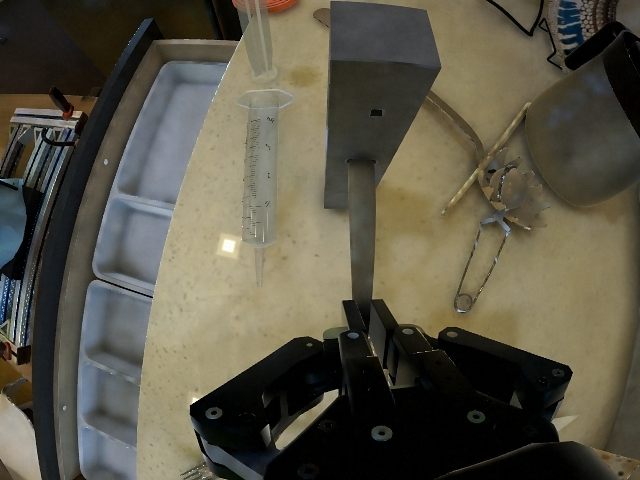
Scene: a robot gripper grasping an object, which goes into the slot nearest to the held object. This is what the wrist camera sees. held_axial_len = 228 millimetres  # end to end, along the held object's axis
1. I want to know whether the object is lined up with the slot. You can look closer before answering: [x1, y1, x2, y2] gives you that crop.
[330, 130, 440, 240]
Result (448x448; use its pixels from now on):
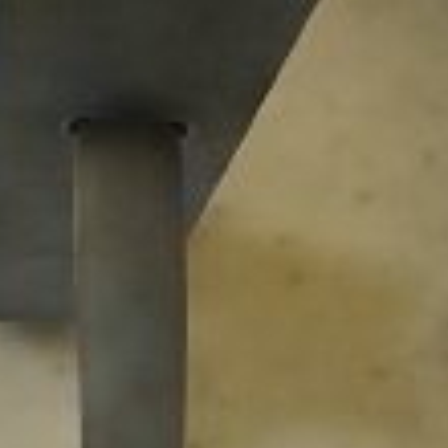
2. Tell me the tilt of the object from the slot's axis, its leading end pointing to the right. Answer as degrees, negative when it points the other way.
0
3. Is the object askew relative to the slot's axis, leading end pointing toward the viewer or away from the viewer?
Toward
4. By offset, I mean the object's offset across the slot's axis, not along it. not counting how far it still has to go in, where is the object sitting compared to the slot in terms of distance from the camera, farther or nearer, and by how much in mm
nearer, 4 mm
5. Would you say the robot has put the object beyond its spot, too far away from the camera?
No
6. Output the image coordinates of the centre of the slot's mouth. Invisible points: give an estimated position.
[128, 129]
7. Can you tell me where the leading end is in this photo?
[127, 119]
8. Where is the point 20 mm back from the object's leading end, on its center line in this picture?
[130, 265]
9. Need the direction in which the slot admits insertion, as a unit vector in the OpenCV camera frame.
[0.02, -0.99, 0.15]
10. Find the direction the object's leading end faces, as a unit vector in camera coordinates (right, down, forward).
[0.00, -1.00, -0.01]
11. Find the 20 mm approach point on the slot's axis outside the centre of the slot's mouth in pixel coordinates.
[132, 267]
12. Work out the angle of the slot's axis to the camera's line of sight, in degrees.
67
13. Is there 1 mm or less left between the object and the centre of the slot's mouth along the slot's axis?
Yes
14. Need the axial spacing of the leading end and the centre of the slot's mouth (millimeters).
0
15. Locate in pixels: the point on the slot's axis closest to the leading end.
[128, 130]
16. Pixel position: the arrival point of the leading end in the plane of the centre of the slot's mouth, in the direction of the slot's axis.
[127, 117]
